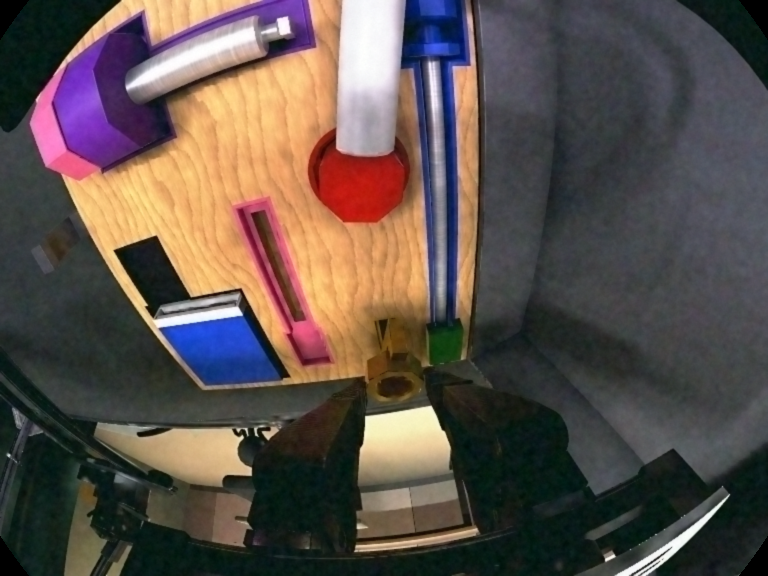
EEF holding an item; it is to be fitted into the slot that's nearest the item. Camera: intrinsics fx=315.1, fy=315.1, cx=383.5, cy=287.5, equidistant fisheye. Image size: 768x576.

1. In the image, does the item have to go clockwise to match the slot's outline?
No.
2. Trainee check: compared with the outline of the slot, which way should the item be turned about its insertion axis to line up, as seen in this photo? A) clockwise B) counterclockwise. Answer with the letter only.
B
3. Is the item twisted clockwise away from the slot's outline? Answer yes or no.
Yes
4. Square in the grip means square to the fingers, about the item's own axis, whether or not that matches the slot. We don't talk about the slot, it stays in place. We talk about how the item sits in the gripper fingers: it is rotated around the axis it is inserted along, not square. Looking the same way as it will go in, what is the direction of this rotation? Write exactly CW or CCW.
CW
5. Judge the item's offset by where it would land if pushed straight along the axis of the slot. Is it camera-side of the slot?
Yes.
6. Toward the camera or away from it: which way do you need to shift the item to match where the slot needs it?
Away
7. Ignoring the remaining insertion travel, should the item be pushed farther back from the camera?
Yes.
